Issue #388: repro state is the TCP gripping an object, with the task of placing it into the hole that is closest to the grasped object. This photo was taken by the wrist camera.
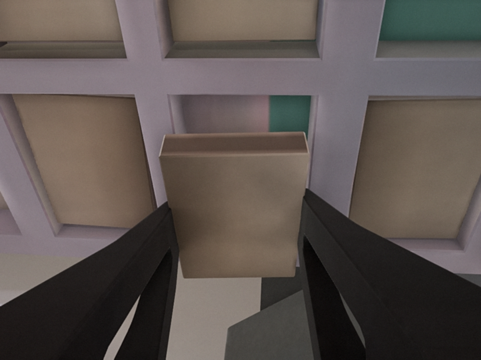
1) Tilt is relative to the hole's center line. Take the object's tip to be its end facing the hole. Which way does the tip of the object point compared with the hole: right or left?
Left
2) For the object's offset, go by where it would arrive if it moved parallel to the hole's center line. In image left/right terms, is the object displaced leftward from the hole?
Yes
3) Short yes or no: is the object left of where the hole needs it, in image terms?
Yes
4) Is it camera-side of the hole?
No.
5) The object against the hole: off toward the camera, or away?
away
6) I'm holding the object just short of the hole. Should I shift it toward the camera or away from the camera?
I should shift it toward the camera.
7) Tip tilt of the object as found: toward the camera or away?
As found, the tip is tilted 4° toward the camera.
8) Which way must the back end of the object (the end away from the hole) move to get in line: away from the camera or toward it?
Toward it
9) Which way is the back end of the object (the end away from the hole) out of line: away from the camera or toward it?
Away from the camera
